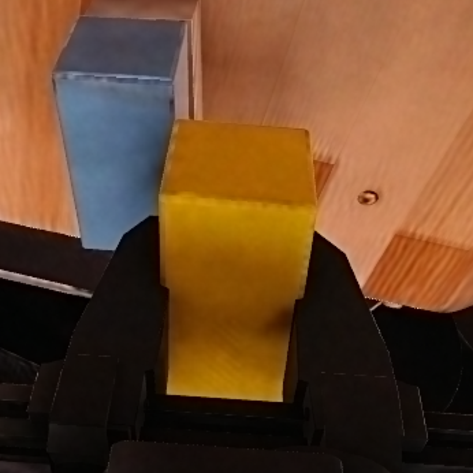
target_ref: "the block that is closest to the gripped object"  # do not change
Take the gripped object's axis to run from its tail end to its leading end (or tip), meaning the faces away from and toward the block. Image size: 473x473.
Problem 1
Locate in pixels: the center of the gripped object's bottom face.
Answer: (234, 231)
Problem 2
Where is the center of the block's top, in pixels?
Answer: (121, 175)
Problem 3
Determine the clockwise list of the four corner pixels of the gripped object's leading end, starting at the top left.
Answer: (174, 116), (310, 125), (283, 324), (173, 316)
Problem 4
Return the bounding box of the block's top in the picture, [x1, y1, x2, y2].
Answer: [47, 72, 180, 257]
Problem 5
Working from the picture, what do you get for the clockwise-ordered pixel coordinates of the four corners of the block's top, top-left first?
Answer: (47, 72), (174, 80), (180, 257), (80, 250)
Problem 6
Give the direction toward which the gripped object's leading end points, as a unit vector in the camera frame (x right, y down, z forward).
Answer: [0.06, -0.56, 0.82]
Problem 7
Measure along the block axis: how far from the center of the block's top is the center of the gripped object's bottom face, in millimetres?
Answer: 16.3 mm
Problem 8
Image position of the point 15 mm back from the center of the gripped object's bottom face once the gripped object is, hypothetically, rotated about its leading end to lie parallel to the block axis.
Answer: (230, 280)
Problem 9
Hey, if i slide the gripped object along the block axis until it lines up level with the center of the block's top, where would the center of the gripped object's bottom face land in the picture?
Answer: (238, 185)
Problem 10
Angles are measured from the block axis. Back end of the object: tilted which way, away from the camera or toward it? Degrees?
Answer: Toward the camera, 8°
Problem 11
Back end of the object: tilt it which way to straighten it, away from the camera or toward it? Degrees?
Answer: Away from the camera, 8°
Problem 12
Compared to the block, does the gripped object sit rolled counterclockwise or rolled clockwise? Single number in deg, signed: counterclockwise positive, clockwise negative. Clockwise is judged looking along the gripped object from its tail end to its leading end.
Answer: -1
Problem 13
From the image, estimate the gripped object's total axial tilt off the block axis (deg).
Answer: 8
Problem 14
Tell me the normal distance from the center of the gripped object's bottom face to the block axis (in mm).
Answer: 30.1
